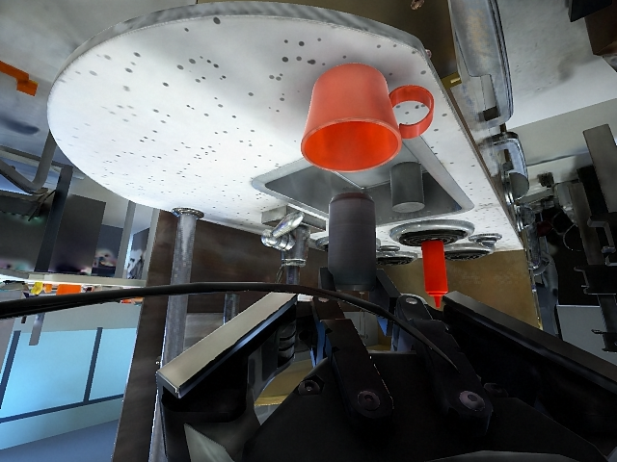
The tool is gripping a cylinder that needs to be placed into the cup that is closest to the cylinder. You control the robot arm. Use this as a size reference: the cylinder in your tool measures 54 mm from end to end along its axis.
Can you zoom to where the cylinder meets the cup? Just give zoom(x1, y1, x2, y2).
zoom(240, 70, 480, 310)
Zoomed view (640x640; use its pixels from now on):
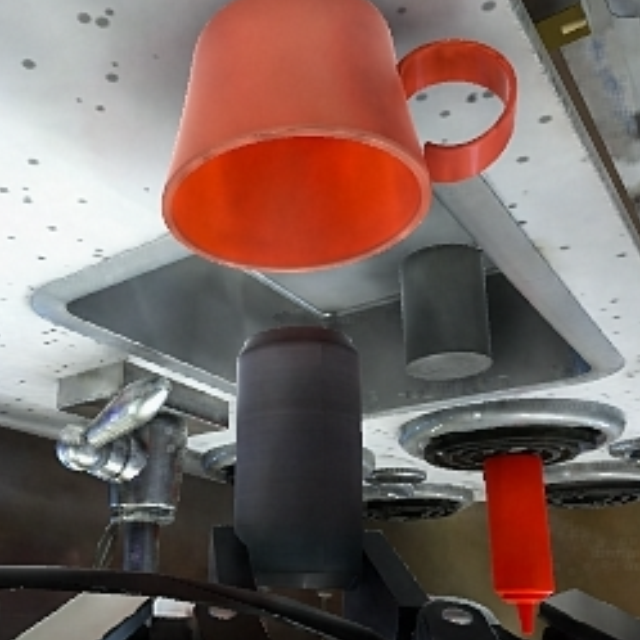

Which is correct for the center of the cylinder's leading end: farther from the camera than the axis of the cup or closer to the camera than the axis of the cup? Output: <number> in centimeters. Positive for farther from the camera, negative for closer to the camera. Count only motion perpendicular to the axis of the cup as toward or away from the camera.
1.14

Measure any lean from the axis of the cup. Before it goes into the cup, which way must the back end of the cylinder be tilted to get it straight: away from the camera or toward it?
The back end must be tilted 3° toward the camera.

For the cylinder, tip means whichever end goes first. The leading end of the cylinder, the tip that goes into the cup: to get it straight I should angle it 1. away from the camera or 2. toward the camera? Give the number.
1

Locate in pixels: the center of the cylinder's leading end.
(297, 343)

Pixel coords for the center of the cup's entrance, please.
(293, 213)

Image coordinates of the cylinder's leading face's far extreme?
(298, 359)

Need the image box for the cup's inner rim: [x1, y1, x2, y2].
[171, 137, 420, 269]

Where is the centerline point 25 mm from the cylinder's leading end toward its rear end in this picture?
(298, 452)

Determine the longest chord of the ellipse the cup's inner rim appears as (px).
249

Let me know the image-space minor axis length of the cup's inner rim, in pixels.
131

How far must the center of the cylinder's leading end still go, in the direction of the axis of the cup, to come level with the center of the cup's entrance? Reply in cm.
2.60 cm

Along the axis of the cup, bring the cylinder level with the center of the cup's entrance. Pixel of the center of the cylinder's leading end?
(296, 239)

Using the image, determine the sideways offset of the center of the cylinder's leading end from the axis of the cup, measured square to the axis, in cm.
1.14
